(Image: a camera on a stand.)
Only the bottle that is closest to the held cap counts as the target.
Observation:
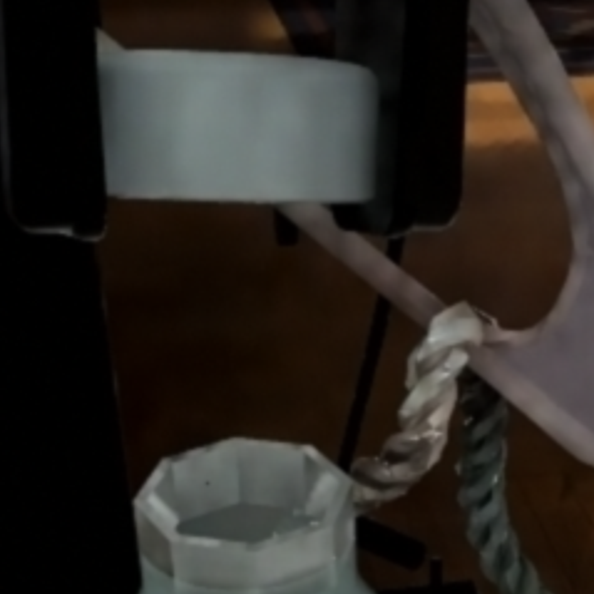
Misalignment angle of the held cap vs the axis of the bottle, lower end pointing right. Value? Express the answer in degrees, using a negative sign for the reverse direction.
-4
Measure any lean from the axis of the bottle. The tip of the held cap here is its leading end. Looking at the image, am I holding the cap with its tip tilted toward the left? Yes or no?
Yes
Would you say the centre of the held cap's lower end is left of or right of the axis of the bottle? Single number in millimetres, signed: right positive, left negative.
0.3
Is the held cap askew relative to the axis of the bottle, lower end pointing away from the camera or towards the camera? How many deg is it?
17° towards
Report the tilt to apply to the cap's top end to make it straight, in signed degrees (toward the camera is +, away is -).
+17°
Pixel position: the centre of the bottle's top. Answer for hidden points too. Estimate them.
(243, 490)
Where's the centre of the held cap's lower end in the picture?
(223, 196)
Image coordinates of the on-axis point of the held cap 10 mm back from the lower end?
(222, 85)
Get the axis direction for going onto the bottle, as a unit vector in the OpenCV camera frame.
[0.01, 0.80, 0.60]
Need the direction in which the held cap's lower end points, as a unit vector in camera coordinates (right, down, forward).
[-0.03, 0.94, 0.33]
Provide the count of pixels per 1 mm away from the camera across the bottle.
4.6
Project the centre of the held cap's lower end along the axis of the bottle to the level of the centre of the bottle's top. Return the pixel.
(247, 491)
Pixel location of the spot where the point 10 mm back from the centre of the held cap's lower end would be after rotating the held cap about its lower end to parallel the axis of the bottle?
(214, 88)
